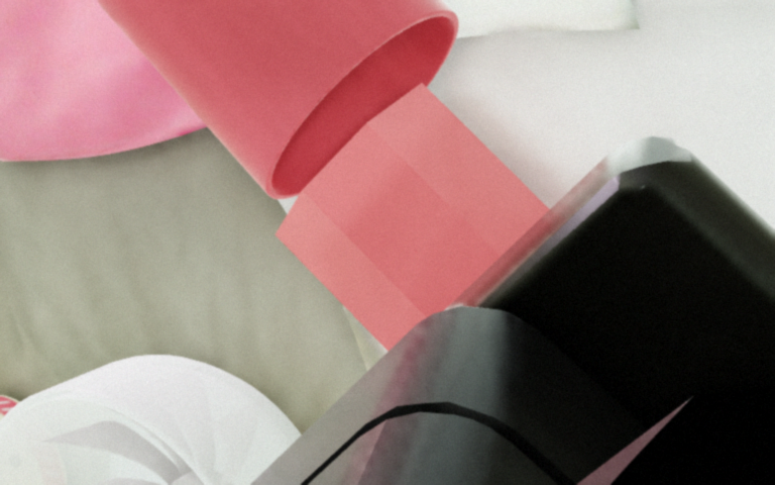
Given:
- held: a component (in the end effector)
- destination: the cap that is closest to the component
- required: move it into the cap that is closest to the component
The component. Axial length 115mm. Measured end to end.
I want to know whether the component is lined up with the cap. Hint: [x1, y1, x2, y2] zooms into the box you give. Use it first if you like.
[70, 0, 520, 450]
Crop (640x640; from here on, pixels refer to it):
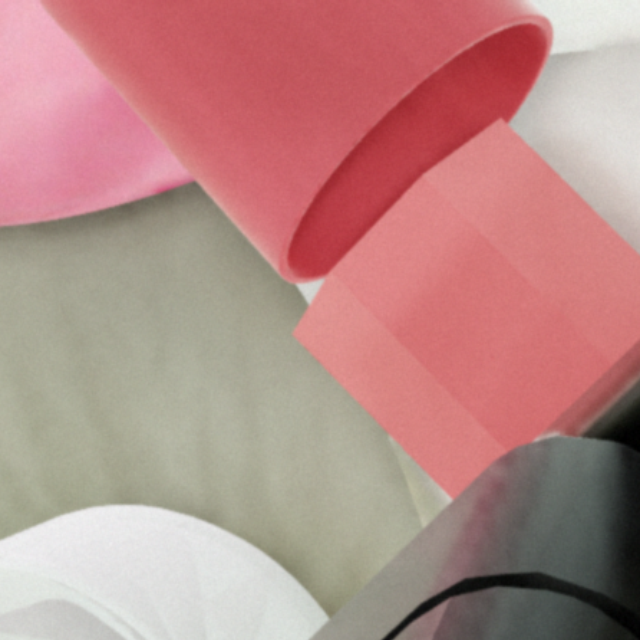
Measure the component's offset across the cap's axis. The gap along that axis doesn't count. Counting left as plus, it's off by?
6 mm
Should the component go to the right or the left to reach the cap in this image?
The right
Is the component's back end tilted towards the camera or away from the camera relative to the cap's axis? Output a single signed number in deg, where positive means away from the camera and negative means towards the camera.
4
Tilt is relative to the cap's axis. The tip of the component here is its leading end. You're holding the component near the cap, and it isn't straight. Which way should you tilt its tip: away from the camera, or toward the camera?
away
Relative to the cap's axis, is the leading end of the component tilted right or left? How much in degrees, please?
1 deg left
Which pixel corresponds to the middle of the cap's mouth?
(420, 156)
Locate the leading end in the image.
(406, 230)
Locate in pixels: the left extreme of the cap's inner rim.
(296, 276)
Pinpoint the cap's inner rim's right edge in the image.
(546, 34)
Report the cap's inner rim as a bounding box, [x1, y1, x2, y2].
[289, 25, 546, 277]
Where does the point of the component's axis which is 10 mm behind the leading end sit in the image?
(482, 307)
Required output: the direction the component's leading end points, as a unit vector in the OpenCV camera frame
[-0.70, -0.71, 0.08]
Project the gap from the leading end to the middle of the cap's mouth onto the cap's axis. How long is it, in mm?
4 mm
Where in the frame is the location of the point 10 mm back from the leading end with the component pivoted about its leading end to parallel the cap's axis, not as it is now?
(480, 309)
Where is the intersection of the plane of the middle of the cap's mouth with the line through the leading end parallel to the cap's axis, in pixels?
(375, 197)
